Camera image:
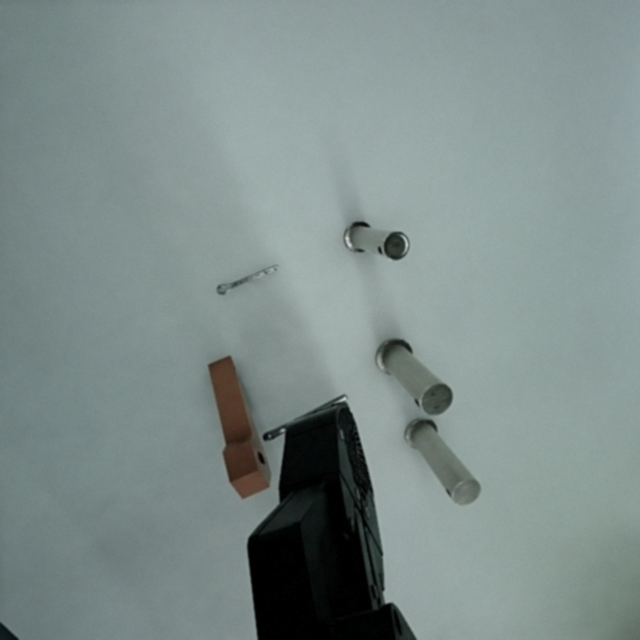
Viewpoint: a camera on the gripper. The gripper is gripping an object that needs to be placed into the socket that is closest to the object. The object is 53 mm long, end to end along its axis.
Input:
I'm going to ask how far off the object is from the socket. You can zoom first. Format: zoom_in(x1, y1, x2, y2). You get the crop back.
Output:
zoom_in(220, 410, 320, 510)
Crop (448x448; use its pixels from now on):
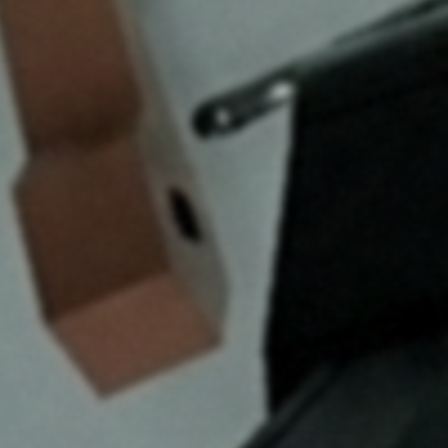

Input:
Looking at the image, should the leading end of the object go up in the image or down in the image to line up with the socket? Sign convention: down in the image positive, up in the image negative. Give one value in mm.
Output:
9.0

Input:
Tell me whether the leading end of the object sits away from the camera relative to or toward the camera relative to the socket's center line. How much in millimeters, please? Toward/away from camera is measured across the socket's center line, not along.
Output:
Hard to tell from this view: probably between 8.0 mm toward and 3.0 mm away. I'd look again from closer, or from another side.

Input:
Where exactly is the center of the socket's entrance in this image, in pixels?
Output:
x=184, y=214

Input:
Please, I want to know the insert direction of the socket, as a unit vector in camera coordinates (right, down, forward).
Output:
[-0.92, 0.39, -0.06]

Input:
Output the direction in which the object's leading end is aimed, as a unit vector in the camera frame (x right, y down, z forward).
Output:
[-0.90, 0.44, -0.07]

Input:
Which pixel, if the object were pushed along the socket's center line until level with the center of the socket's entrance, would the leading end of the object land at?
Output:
x=155, y=146

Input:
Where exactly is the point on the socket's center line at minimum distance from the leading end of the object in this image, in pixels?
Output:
x=223, y=197
